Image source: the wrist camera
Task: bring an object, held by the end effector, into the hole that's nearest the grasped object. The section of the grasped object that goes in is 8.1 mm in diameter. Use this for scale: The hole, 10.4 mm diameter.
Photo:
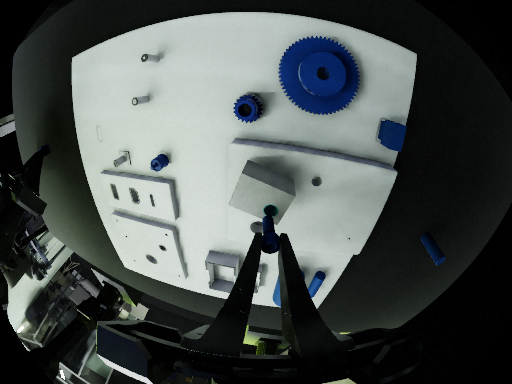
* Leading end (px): (267, 219)
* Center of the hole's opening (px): (270, 210)
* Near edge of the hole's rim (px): (271, 205)
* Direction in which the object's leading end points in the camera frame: [-0.02, -0.52, 0.85]
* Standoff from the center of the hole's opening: 4.9 mm
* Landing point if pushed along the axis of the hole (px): (268, 215)
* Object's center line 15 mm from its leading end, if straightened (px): (266, 232)
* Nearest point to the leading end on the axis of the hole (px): (270, 214)

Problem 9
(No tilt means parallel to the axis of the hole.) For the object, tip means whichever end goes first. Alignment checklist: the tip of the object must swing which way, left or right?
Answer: right

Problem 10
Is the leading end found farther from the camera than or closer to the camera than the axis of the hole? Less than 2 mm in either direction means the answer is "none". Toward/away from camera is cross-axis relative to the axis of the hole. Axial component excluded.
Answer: Farther

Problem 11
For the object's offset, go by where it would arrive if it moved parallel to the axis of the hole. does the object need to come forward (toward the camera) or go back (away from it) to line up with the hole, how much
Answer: forward, 4.4 mm
